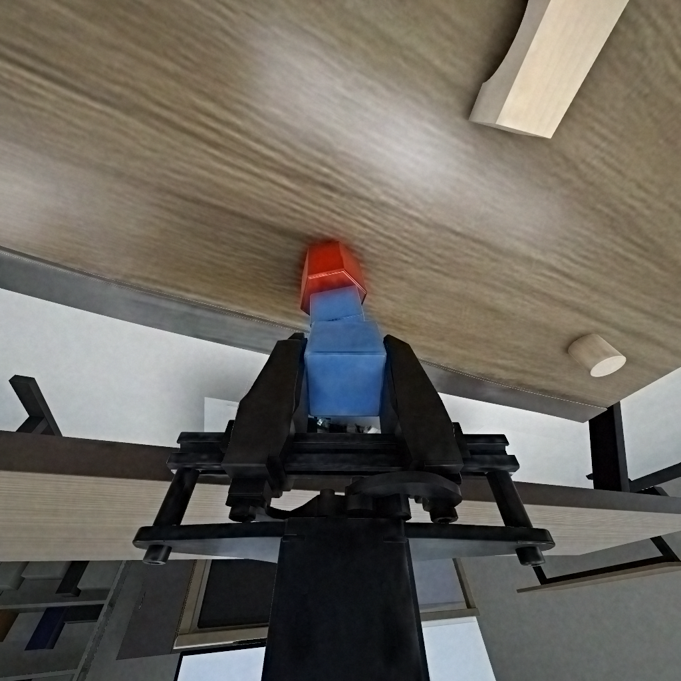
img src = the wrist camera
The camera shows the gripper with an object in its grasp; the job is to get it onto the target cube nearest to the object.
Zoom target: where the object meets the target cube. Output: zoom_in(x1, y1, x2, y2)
zoom_in(200, 230, 410, 440)
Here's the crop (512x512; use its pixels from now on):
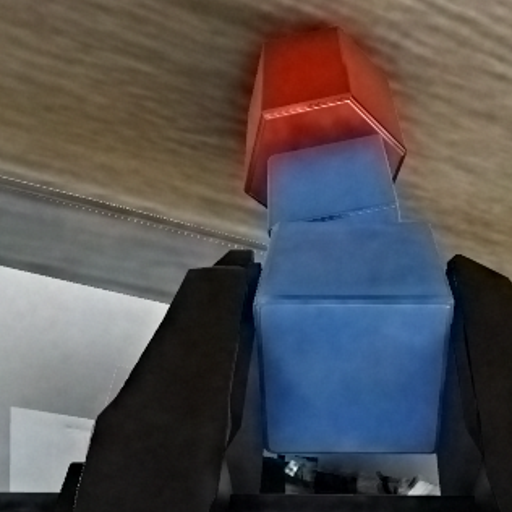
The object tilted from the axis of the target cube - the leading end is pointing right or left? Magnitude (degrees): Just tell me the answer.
right, 3 degrees
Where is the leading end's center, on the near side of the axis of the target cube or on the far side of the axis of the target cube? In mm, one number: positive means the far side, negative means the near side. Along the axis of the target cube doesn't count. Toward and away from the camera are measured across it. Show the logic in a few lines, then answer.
Leading end at (350, 292), target cube at (344, 268)
Gap along the axis ≈ 16.2 mm
Pushed straight on, it lands at (344, 239)
Its miss has a component of 28.5 px to the near side
Scale that way ≈ 3.47 px/mm
Offset = 28.5 / 3.47 = 8.2 mm
Answer: -8.2
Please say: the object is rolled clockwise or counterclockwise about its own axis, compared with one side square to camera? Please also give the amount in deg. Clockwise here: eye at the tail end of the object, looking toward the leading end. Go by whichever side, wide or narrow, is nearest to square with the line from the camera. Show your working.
Across its leading end, its midline runs from (275, 292) to (425, 292)
Square to the camera, that would run from (275, 294) to (426, 290)
So it's rolled about 2° clockwise
Answer: clockwise, 2 degrees
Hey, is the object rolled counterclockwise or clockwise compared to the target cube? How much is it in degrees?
clockwise, 11 degrees
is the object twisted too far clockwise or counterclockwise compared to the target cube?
clockwise
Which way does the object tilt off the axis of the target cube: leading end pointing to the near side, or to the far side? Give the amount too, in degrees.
far side, 16 degrees
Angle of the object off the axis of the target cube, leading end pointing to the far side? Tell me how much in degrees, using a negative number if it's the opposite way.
+16
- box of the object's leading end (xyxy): [271, 221, 430, 356]
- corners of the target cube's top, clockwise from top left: (264, 228), (398, 202), (414, 303), (297, 324)
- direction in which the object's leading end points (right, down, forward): [0.00, -0.44, 0.90]
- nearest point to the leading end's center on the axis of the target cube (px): (350, 321)
